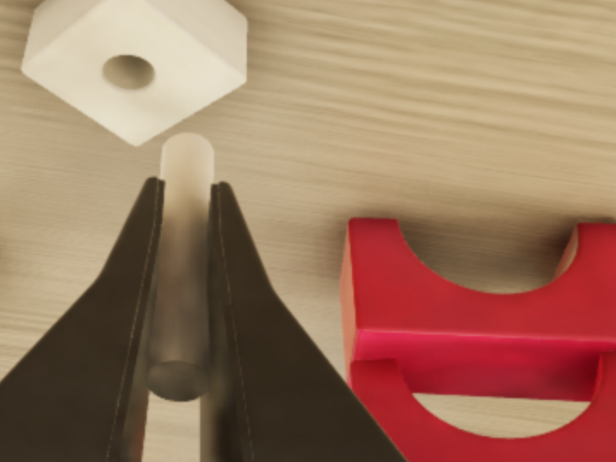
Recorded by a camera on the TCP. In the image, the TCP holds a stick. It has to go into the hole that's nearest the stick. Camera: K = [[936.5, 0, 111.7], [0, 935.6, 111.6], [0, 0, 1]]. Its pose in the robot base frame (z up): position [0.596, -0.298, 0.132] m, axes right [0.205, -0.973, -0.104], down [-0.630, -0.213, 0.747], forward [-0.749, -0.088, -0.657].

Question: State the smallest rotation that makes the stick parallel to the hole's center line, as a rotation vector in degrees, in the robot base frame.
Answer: [2, -11, 0]
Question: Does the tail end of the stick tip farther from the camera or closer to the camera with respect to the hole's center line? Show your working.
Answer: If it were straight, the stick would be seen about 51° from end-on
It's seen about 40° from end-on
Its tail end leans 51 - 40 = 11° closer to the camera, so its leading end points farther from the camera
So: closer
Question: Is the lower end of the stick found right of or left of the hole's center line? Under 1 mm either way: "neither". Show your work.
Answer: Leading end at (187, 151), hole at (128, 75)
Gap along the axis ≈ 10.0 mm
Pushed straight in, it lands at (190, 108)
Its miss has a component of 65.1 px right
Scale that way ≈ 5.55 px/mm
Offset = 65.1 / 5.55 = 11.7 mm
So: right
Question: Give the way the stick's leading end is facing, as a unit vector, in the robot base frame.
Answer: [-0.19, -0.03, -0.98]
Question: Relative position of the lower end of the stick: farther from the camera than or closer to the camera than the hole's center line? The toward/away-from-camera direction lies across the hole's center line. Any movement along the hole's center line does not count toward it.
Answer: farther
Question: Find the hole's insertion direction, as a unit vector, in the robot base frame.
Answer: [0.00, 0.00, -1.00]
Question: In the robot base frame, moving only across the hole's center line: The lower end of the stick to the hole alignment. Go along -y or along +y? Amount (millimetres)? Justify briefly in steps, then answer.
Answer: Move right ≈ -11.7 mm, along [0.18, -0.98, 0.00]
Move farther from the camera ≈ -7.3 mm, along [-0.98, -0.18, 0.00]
y: -11.7 × -0.98 + -7.3 × -0.18 = 12.8 mm
So: 12.8 mm +y
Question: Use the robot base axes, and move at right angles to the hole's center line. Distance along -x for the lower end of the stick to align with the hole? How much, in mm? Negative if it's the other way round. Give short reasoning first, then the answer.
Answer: Move right ≈ -11.7 mm, along [0.18, -0.98, 0.00]
Move farther from the camera ≈ -7.3 mm, along [-0.98, -0.18, 0.00]
x: -11.7 × 0.18 + -7.3 × -0.98 = 5.0 mm
So: -5.0
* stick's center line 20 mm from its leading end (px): (184, 232)
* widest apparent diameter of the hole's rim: 53 px
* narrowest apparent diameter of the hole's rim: 36 px
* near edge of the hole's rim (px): (129, 56)
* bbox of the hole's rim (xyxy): [101, 56, 154, 93]
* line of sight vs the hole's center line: 47°
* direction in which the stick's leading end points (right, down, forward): [0.09, -0.61, 0.79]
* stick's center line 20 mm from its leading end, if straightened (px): (181, 247)
